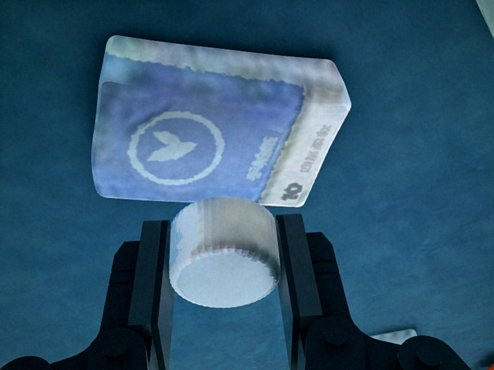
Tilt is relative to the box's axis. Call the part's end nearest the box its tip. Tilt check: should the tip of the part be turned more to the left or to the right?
left

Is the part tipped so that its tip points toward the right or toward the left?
Its tip points toward the right.

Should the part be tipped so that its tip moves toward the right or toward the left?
Its tip should move toward the left.

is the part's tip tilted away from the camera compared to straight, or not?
yes

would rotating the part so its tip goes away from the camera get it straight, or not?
no

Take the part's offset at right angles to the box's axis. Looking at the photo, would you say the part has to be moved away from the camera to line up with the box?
Yes
